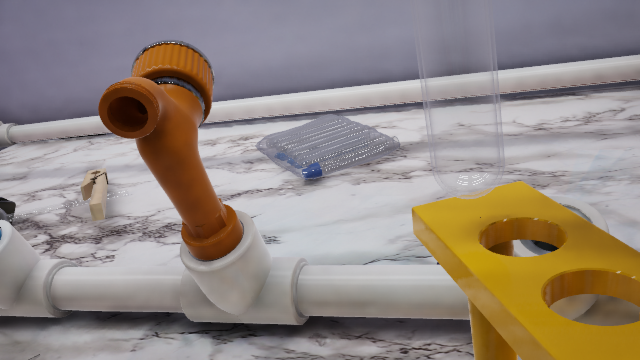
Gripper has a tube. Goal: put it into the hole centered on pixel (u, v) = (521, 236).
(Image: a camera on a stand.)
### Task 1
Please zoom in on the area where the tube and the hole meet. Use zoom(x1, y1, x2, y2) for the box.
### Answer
zoom(250, 0, 600, 350)
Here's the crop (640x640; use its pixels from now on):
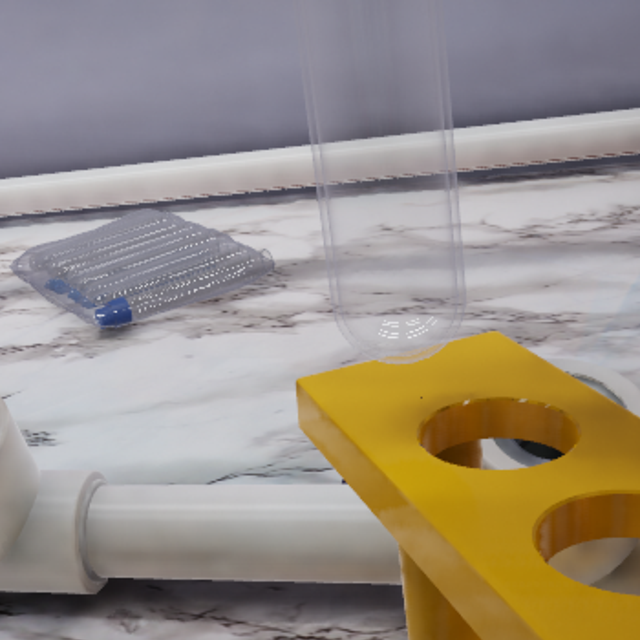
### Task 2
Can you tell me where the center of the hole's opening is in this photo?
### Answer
(496, 431)
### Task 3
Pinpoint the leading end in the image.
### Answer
(404, 358)
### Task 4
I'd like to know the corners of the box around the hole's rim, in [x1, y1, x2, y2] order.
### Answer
[420, 398, 578, 468]
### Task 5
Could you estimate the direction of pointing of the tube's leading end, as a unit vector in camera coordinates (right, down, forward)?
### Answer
[0.19, 0.92, 0.36]
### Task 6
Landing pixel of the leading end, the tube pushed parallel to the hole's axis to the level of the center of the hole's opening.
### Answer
(409, 413)
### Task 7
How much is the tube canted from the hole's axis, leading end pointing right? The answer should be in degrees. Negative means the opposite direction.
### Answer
1
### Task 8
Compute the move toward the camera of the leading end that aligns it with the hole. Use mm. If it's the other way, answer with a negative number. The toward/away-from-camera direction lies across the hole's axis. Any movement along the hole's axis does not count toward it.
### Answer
7.1
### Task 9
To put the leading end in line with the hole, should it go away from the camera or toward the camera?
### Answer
Toward
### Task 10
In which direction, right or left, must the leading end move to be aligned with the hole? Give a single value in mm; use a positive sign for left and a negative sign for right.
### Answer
-12.5
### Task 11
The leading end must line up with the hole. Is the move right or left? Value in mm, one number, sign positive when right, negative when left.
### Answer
12.5
